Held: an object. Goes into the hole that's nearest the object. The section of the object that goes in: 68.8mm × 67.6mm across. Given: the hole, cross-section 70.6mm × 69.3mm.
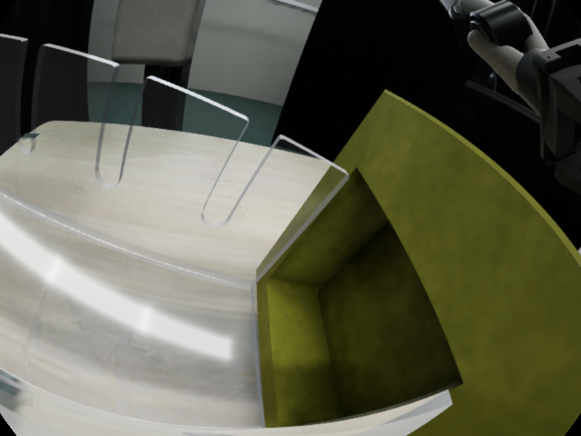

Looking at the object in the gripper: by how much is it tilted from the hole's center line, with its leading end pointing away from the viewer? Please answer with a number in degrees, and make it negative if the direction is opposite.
4

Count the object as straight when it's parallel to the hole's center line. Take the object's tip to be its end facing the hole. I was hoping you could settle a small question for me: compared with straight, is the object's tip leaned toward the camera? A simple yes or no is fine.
No

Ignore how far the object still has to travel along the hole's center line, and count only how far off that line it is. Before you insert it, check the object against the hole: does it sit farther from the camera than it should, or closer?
Closer

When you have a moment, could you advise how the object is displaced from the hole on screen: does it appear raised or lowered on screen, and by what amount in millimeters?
Lowered, 3.3 mm

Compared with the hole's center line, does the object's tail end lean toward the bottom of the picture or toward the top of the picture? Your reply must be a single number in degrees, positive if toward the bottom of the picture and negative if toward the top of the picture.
-1
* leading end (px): (304, 321)
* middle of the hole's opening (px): (319, 312)
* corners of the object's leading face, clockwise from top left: (348, 172), (454, 402), (262, 435), (250, 284)
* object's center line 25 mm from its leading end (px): (224, 308)
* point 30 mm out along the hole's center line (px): (226, 297)
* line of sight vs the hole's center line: 55 degrees
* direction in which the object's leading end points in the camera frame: [0.83, 0.33, 0.45]
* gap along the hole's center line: 5.7 mm
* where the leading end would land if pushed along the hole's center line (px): (320, 323)
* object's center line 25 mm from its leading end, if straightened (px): (222, 309)
